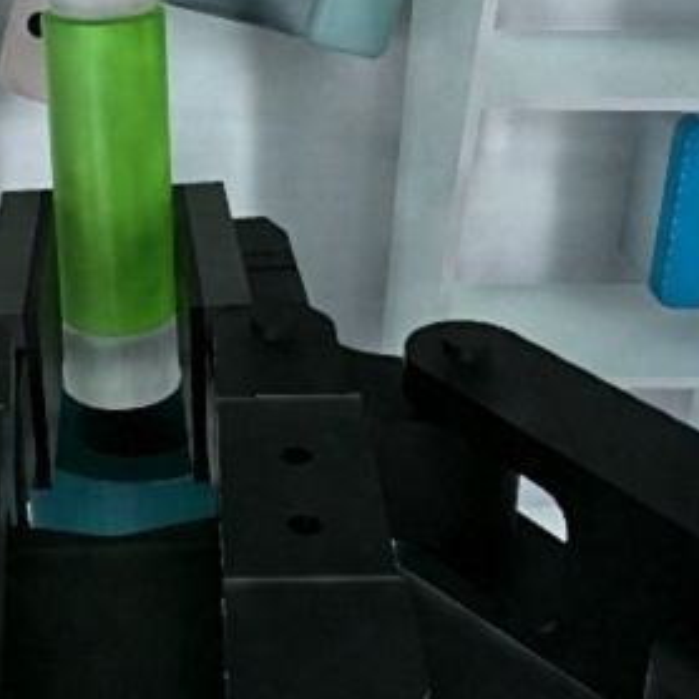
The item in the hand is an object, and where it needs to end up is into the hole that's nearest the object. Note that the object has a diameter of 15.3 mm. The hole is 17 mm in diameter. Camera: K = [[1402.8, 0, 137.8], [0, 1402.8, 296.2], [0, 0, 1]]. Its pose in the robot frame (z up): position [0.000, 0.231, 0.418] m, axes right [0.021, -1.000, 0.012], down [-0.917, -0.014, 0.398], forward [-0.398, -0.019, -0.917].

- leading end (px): (122, 383)
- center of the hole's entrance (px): (138, 424)
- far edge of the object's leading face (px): (121, 357)
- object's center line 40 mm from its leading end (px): (107, 89)
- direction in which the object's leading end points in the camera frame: [0.04, 0.91, 0.41]
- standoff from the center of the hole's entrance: 4.1 mm
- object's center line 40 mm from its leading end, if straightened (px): (108, 88)
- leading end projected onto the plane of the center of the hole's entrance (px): (123, 410)
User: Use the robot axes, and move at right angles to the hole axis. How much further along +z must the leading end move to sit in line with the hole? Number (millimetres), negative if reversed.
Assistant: 3.9
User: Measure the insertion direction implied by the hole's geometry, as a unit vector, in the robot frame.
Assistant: [-1.00, -0.06, 0.00]
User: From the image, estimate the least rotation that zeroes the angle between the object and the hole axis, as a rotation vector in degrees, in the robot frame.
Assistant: [0, 0, 0]
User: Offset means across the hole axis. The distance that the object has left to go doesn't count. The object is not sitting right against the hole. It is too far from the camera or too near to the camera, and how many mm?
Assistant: Too far from the camera, by 3.9 mm.
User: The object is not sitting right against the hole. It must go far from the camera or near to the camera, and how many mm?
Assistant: Near to the camera, by 3.9 mm.
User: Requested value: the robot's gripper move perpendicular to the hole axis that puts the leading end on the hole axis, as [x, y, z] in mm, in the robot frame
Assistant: [0.1, -1.9, 3.9]
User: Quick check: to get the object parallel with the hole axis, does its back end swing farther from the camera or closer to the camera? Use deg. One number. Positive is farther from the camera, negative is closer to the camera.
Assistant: 0.5
